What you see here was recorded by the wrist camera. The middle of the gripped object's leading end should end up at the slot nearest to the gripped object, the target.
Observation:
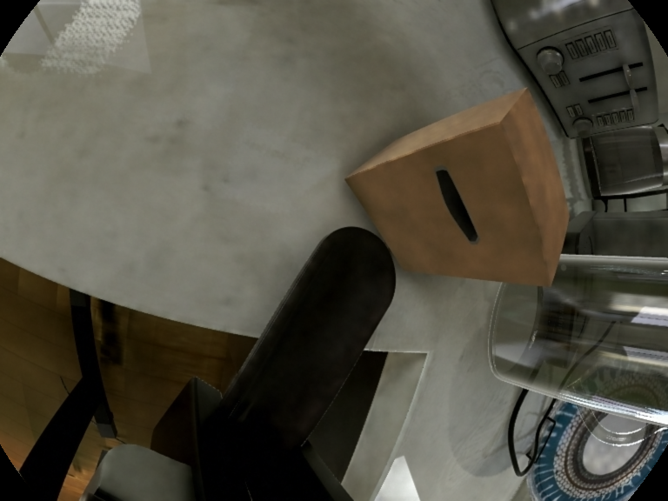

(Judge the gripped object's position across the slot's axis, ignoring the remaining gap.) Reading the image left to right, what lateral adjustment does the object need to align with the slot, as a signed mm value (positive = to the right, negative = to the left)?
+10 mm
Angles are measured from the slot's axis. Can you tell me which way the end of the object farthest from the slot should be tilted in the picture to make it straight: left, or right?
Left
